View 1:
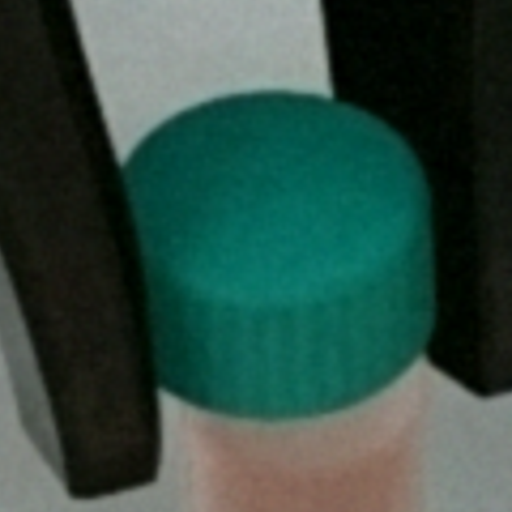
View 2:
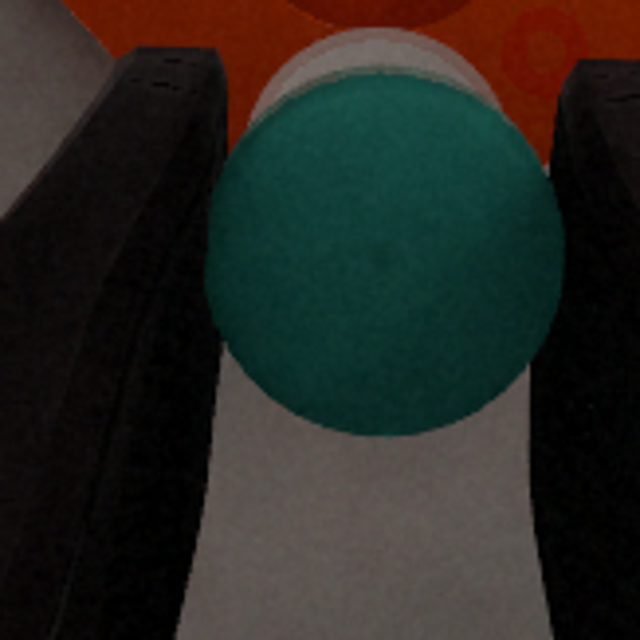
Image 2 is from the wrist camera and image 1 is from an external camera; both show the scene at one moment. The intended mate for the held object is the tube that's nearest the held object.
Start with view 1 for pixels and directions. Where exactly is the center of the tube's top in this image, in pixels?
(302, 380)
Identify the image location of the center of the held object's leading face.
(273, 304)
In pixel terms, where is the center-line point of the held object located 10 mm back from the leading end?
(270, 193)
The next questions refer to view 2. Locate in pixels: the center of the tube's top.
(378, 162)
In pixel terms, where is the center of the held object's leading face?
(382, 240)
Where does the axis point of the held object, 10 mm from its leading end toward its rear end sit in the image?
(384, 255)
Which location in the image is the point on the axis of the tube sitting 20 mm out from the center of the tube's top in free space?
(384, 175)
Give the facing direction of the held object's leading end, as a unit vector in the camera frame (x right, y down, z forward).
[-0.02, 0.03, 1.00]
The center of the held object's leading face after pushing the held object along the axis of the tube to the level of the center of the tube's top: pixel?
(381, 236)
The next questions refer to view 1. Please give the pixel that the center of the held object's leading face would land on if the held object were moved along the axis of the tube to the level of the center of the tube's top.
(274, 334)
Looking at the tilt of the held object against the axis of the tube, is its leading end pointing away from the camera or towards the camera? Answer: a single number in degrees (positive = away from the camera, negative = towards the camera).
-1
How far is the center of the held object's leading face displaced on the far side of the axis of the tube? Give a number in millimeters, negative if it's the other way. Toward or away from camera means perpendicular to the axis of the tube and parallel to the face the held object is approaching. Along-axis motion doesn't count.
4.2
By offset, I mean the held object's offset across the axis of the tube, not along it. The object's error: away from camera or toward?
Away from the camera.
